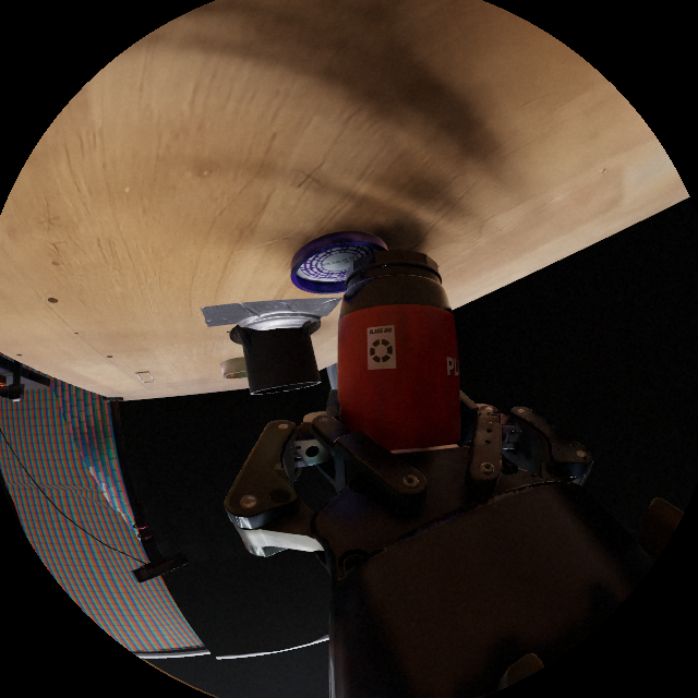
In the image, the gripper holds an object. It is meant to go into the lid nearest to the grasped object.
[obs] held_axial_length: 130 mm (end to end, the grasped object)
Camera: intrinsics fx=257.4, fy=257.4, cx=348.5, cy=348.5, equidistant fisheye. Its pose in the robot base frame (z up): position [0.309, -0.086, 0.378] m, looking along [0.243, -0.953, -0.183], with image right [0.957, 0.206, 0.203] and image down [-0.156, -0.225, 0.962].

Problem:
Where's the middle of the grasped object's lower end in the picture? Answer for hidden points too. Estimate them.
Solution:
(392, 271)

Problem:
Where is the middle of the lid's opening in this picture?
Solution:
(341, 271)

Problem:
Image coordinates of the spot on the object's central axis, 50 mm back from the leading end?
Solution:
(397, 347)

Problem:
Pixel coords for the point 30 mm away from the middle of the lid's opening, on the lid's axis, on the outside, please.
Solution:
(351, 313)

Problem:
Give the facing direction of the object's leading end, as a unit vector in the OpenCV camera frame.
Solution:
[-0.01, -0.99, 0.17]

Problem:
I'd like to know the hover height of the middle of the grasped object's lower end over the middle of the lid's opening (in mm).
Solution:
7.0 mm

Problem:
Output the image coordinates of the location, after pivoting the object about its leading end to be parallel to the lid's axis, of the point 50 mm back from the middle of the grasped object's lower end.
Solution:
(412, 345)

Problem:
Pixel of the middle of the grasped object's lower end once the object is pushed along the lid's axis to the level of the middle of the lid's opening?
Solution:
(389, 262)

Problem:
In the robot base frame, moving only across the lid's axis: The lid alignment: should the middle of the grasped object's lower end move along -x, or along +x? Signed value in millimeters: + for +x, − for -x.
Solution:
-31.2

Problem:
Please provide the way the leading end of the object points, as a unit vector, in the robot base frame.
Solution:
[0.18, 0.06, -0.98]

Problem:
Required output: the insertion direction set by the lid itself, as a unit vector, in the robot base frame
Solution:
[0.00, 0.00, -1.00]

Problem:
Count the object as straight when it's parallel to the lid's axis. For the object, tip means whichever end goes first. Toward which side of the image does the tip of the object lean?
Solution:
Right

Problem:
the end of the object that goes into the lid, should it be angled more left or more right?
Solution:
left
